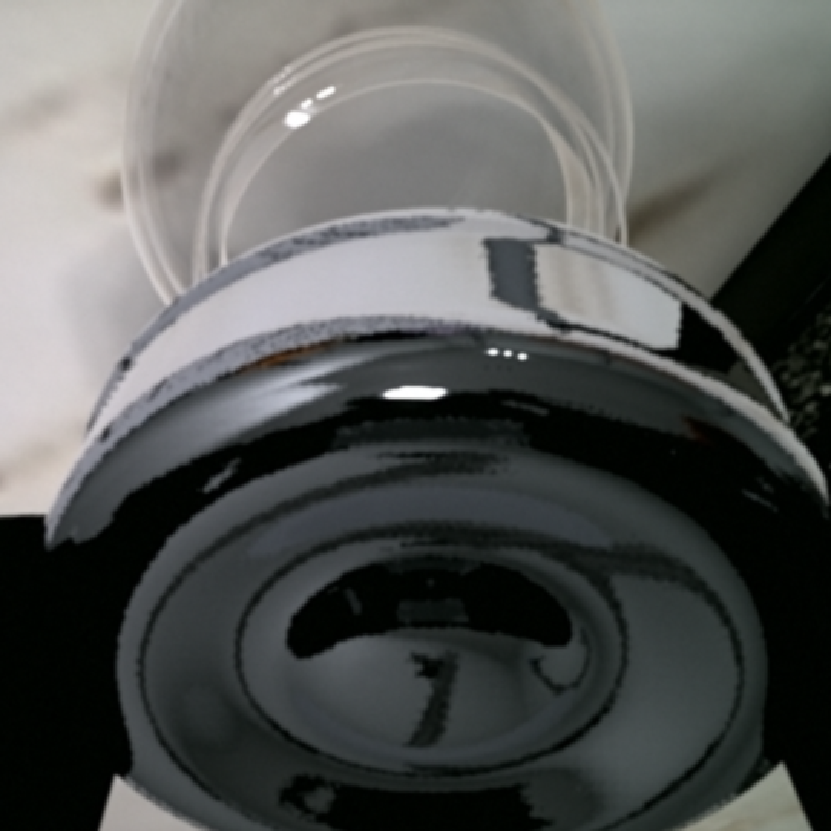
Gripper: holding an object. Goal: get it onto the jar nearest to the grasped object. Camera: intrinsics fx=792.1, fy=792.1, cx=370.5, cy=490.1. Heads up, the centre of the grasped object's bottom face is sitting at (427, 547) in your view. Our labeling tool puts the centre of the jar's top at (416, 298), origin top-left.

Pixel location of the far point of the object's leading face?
(488, 742)

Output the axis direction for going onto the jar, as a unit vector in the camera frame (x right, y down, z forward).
[-0.09, -0.60, 0.79]

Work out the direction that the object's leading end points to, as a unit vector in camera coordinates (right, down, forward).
[0.04, -0.62, 0.78]

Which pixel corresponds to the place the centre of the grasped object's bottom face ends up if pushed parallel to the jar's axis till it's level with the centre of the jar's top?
(380, 340)

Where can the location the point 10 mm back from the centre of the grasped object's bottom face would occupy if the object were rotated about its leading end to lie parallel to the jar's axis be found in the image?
(449, 645)

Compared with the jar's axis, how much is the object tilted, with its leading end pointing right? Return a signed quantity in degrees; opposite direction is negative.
7

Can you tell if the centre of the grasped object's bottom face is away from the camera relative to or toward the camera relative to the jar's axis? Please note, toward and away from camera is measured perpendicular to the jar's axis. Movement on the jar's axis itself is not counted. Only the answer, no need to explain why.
away

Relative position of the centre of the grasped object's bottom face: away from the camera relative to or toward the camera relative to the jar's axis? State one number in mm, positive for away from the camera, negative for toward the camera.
4

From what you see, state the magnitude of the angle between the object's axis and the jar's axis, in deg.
8
